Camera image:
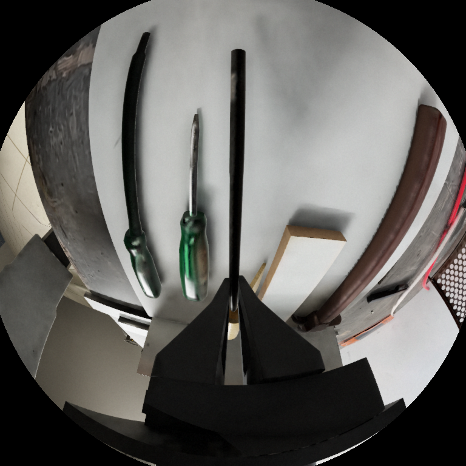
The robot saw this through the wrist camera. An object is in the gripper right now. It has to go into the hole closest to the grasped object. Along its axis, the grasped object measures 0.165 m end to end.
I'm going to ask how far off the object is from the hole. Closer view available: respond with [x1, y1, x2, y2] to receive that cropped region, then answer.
[170, 250, 270, 350]
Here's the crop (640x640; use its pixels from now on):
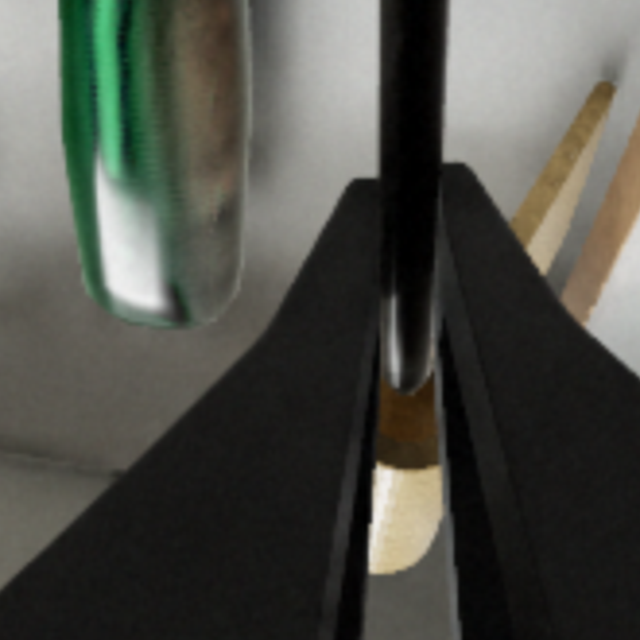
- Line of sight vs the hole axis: 26°
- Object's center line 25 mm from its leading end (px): (407, 257)
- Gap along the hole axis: 0.0018 m

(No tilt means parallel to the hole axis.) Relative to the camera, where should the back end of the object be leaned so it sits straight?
Toward the camera

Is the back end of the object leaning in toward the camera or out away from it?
away
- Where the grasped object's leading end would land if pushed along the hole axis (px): (403, 396)
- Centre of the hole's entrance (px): (407, 407)
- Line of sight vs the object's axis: 36°

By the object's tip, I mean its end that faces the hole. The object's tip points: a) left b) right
b

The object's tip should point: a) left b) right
a
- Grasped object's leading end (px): (404, 390)
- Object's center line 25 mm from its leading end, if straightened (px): (427, 288)
